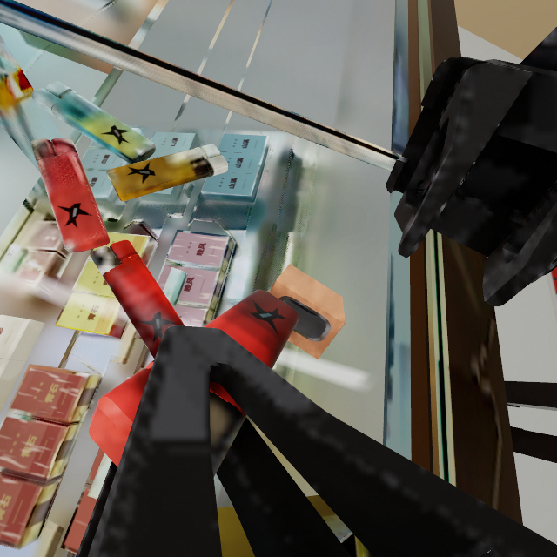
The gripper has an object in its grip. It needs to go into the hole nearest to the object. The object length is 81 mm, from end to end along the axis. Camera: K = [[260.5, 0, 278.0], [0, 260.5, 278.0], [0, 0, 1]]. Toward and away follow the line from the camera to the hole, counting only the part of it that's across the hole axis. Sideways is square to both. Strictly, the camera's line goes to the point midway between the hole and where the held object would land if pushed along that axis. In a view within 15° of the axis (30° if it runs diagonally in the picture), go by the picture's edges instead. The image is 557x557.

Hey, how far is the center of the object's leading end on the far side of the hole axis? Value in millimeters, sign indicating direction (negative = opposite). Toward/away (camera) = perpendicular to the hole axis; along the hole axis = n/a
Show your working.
Leading end at [275, 307], hole at [301, 319]
Gap along the axis ≈ 14.8 mm
Pushed straight in, it lands at [281, 297]
Its miss has a component of 12.3 px towards the camera
Scale that way ≈ 1.84 px/mm
Offset = 12.3 / 1.84 = 6.7 mm
=> -6.7

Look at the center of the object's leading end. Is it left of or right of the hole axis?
left

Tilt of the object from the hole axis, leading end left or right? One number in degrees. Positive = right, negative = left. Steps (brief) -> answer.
Leading end at [275, 307]
30 mm back along its center line: [251, 334]
If it were straight, that would be at [257, 339]
The difference has a component of 7.0 px left
At about 2.93 px/mm, that's 7.0 / 2.93 = 2.4 mm
Its tail end leans asin(2.4 / 30) = 5° that way, so its leading end points right
=> 5
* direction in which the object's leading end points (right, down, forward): [0.26, -0.20, 0.94]
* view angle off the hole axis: 24°
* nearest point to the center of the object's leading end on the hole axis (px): [297, 332]
